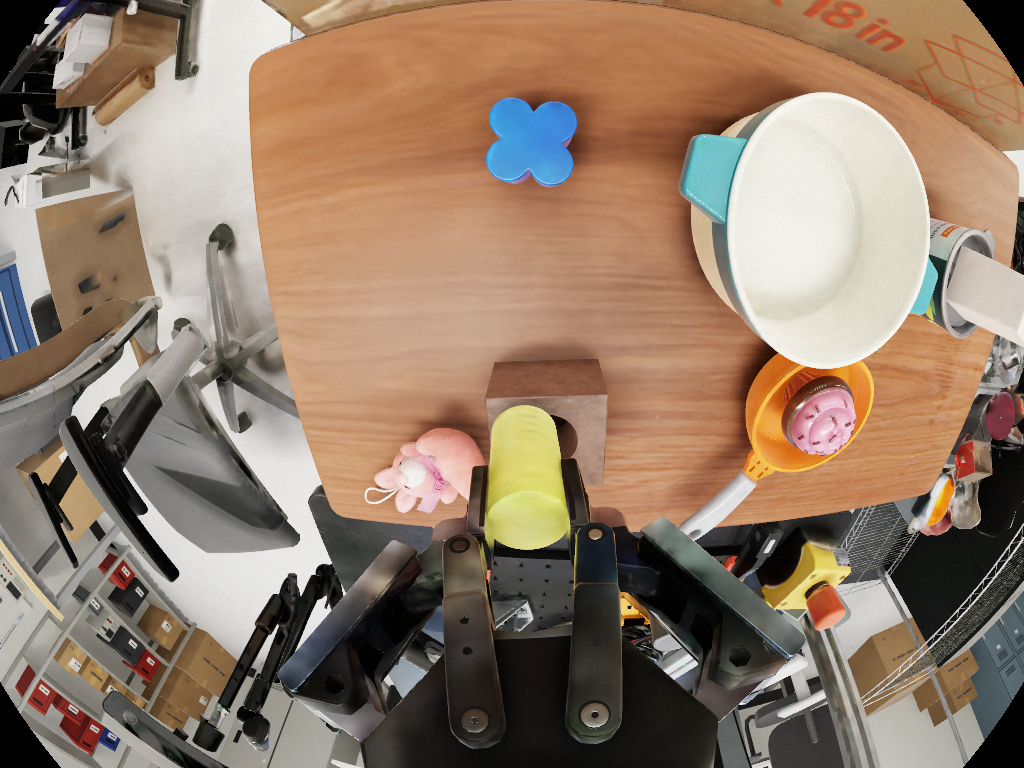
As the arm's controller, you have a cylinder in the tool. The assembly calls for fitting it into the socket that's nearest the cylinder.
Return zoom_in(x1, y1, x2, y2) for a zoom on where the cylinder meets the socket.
zoom_in(410, 330, 670, 590)
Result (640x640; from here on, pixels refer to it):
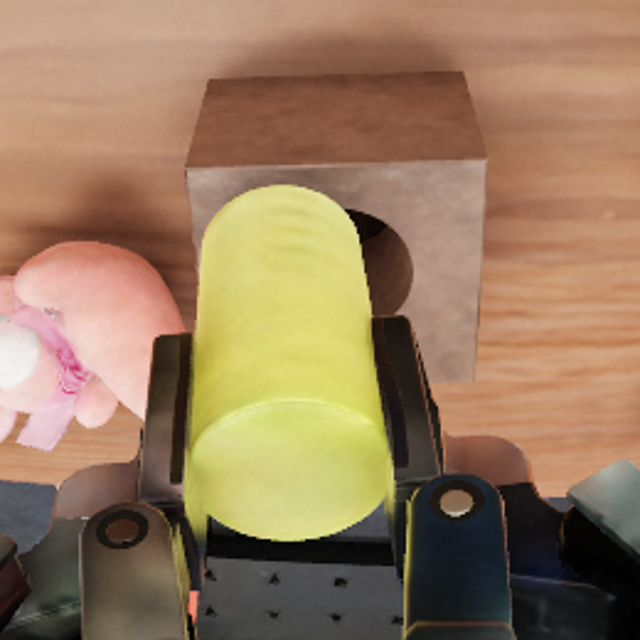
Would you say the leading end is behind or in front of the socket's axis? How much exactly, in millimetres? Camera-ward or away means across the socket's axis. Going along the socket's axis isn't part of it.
in front, 11 mm
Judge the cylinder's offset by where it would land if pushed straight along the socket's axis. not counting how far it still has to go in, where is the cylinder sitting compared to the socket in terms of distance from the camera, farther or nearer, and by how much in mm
nearer, 11 mm
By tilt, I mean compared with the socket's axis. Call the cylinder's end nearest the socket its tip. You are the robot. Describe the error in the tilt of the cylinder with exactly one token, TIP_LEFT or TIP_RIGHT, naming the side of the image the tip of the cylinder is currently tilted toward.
TIP_LEFT
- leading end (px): (280, 252)
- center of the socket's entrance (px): (334, 275)
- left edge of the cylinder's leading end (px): (201, 251)
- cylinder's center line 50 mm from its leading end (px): (290, 438)
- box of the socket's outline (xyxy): [255, 208, 413, 337]
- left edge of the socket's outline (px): (255, 272)
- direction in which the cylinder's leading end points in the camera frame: [0.00, -0.46, 0.89]
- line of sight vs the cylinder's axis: 34.0°
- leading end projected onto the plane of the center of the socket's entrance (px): (283, 226)
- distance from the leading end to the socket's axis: 16 mm
